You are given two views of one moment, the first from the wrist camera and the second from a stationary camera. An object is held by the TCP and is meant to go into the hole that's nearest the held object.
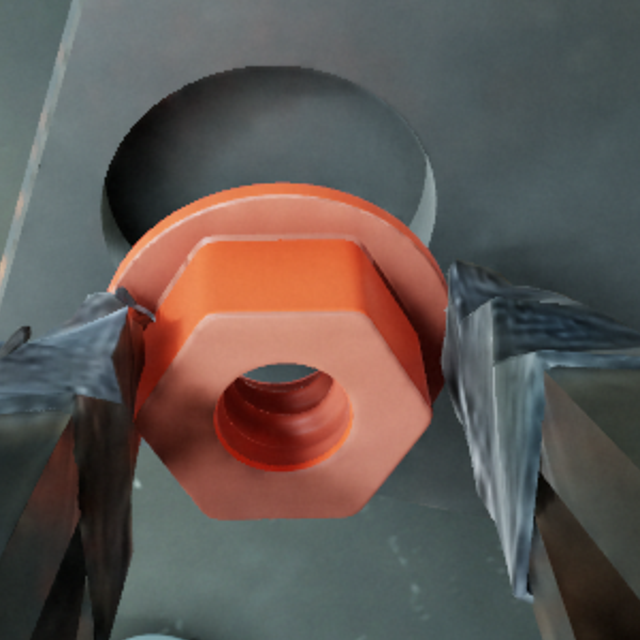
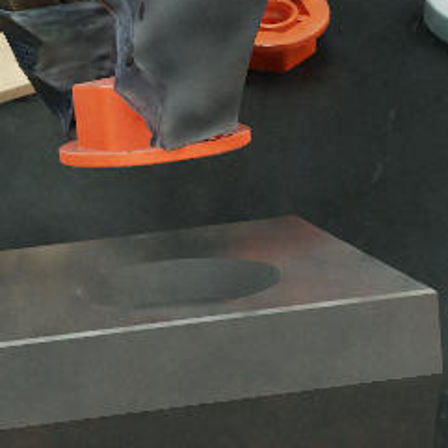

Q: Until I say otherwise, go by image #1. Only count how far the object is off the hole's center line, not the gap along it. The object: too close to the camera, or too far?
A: Too close
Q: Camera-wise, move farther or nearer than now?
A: Farther
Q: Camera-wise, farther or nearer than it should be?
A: Nearer
